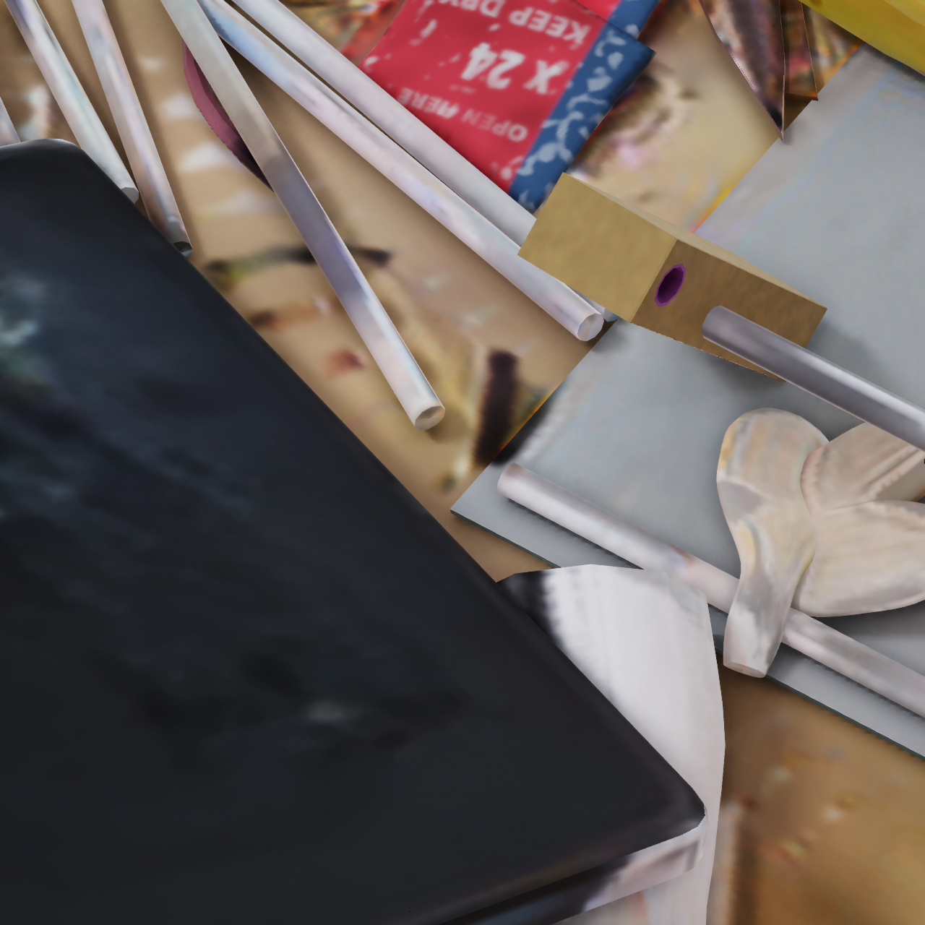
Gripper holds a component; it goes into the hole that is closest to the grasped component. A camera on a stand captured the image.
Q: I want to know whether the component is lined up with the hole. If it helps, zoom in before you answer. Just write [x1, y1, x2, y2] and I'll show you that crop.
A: [600, 200, 880, 480]
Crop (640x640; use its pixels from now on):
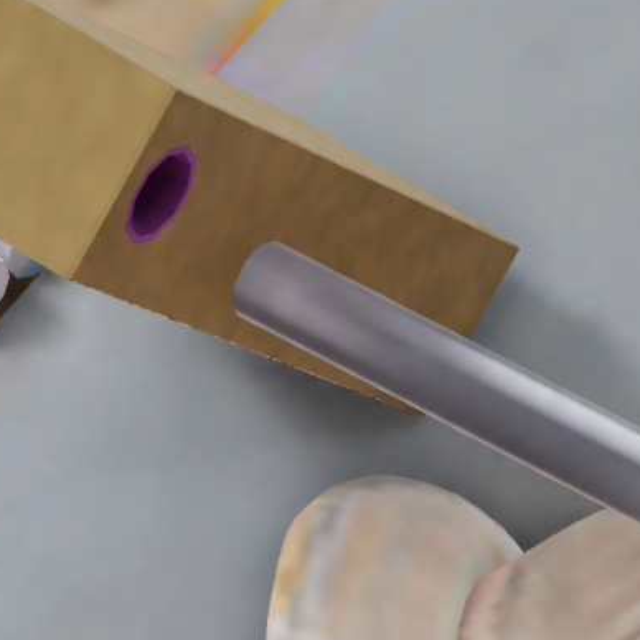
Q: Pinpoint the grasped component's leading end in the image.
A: (255, 277)
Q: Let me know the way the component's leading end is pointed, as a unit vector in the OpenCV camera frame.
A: [-0.75, -0.43, 0.50]
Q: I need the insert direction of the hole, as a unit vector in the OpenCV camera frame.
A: [-0.75, -0.49, 0.46]
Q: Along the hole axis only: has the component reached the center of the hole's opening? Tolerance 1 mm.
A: No
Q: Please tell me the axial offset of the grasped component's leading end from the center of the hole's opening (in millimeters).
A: 11.0
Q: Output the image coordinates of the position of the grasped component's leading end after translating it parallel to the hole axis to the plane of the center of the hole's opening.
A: (155, 217)
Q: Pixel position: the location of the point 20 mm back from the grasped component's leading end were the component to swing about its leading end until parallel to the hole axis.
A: (444, 389)
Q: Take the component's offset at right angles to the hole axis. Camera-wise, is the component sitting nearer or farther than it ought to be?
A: farther
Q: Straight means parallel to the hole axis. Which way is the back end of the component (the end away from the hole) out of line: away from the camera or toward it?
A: Toward it
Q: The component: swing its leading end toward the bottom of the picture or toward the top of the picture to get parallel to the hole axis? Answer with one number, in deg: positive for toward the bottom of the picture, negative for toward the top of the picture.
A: -3
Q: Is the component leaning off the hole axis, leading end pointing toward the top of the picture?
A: No
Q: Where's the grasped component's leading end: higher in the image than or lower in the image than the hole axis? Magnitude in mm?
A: 1.9 mm lower
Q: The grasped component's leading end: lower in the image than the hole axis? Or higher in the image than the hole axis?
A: Lower
